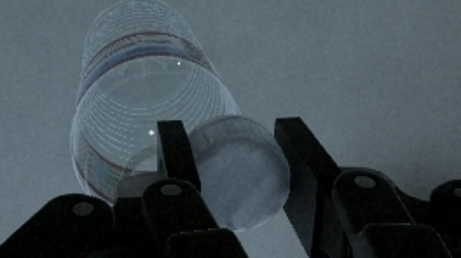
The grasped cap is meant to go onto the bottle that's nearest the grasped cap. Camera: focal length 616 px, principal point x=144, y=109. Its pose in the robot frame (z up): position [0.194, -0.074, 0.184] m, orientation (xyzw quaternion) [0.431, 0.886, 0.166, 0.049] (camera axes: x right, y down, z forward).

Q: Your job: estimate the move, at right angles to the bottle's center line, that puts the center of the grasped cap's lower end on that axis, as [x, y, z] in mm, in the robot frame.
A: [22.9, -1.3, 0.0]
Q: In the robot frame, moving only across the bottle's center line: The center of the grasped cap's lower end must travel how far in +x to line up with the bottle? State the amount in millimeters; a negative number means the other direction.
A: 22.9
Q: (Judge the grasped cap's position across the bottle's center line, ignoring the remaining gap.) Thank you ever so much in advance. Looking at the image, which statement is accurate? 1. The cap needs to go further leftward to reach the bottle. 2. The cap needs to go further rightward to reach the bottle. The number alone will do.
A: 1
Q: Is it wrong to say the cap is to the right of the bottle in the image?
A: No
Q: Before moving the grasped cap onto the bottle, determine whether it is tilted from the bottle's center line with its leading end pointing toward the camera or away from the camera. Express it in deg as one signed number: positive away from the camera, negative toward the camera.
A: -1
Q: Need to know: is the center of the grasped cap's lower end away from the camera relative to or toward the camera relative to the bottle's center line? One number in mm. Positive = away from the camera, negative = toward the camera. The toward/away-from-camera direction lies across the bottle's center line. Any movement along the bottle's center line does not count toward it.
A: -11.8
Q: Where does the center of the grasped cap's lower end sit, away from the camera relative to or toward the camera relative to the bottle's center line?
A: Toward
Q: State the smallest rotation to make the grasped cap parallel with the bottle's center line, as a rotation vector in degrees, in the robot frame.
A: [0, -1, 0]
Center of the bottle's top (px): x=166, y=188
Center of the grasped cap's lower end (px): x=228, y=162
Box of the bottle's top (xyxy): [119, 145, 214, 229]
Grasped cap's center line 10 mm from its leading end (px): x=235, y=178
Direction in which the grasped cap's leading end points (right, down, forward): [-0.05, -0.35, 0.93]
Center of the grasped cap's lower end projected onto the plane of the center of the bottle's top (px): x=217, y=136
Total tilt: 1 deg
